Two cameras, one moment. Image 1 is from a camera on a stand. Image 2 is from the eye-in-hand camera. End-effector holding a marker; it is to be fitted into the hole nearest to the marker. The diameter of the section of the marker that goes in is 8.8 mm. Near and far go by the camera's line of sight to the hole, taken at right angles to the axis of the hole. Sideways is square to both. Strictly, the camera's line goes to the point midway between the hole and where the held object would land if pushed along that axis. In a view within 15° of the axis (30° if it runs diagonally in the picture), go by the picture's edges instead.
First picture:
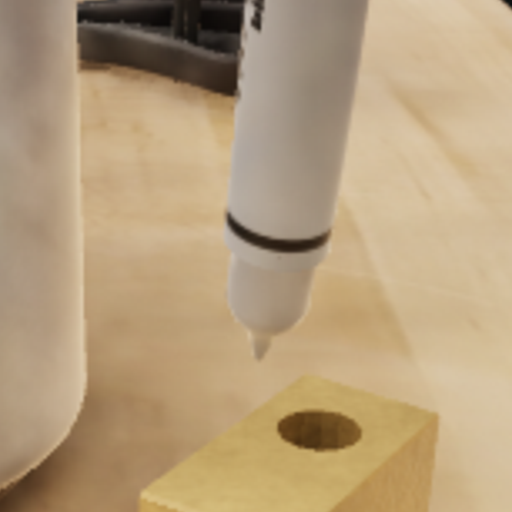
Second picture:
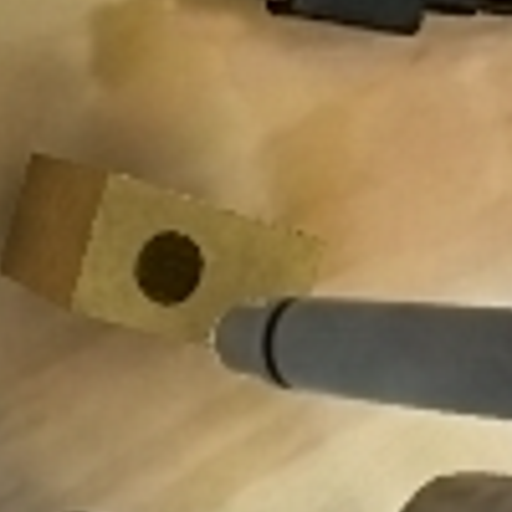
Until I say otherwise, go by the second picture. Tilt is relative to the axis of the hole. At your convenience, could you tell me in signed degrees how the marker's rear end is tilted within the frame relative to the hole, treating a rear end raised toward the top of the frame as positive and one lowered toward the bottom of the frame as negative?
+11°
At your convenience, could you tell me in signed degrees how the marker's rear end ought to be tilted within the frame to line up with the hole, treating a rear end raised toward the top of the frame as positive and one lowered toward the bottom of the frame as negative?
-11°
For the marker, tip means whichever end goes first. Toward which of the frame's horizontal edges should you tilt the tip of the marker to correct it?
Toward the top edge
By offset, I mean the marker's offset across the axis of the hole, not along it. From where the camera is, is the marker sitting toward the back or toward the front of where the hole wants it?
back
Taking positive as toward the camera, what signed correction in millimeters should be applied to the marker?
+3.7 mm
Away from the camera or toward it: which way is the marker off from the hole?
away
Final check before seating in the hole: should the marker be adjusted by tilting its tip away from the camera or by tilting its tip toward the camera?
It should be adjusted by tilting its tip 7° away from the camera.
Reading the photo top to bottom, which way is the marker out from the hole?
Toward the bottom
